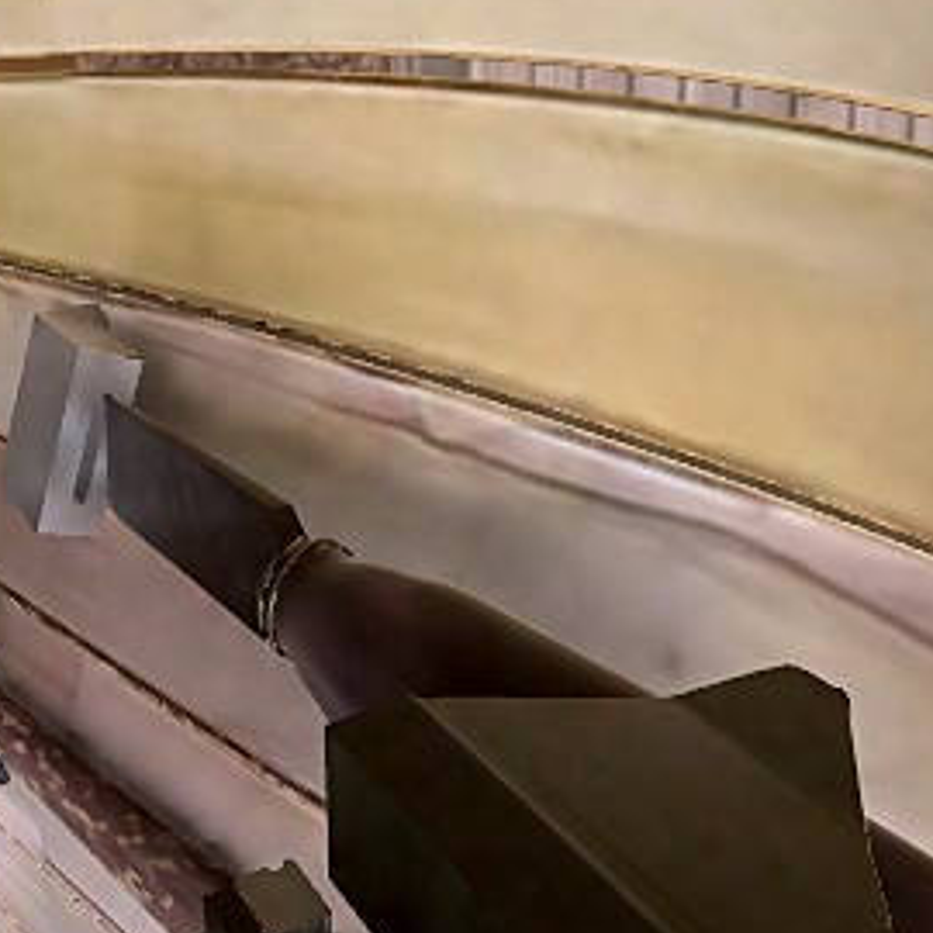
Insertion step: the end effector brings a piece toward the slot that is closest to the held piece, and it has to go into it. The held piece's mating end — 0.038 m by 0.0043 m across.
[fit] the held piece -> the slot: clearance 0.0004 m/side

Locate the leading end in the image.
(107, 451)
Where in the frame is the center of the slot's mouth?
(91, 449)
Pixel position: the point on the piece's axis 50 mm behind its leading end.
(174, 499)
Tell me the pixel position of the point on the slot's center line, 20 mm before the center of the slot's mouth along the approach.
(112, 472)
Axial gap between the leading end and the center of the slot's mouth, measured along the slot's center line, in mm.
3.4 mm
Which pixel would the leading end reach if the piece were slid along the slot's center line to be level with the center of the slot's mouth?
(103, 447)
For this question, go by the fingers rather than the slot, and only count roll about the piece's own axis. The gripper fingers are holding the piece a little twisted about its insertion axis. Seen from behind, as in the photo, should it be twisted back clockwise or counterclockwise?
Counterclockwise
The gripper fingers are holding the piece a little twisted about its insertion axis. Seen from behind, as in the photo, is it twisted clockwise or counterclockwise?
Clockwise
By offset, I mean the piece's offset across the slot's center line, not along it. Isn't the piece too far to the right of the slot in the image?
Yes
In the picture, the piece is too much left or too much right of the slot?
Too much right
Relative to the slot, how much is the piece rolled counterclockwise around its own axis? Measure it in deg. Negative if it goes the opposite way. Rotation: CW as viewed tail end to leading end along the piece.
15
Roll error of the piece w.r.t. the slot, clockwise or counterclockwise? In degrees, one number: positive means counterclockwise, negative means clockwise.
15
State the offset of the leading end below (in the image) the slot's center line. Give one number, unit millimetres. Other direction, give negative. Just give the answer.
-0.3
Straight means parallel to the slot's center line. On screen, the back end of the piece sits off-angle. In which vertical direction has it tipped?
Up
